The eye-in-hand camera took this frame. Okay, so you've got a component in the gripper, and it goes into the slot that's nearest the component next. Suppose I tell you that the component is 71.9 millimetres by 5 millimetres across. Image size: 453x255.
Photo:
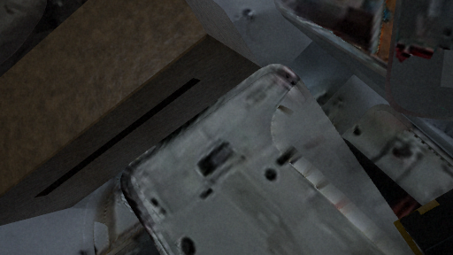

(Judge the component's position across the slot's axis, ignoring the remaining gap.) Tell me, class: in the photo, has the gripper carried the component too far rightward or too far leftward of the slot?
It has carried it too far rightward.
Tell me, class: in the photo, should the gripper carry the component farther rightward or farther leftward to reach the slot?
It should carry it farther leftward.
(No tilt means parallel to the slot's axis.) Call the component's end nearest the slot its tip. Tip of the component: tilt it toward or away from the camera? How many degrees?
Away, 5°
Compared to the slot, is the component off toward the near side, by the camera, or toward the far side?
Toward the near side, 7 mm.
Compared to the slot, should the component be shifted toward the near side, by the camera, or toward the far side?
Toward the far side, 7 mm.
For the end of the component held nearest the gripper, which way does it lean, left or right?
right
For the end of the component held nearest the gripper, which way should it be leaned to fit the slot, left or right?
left
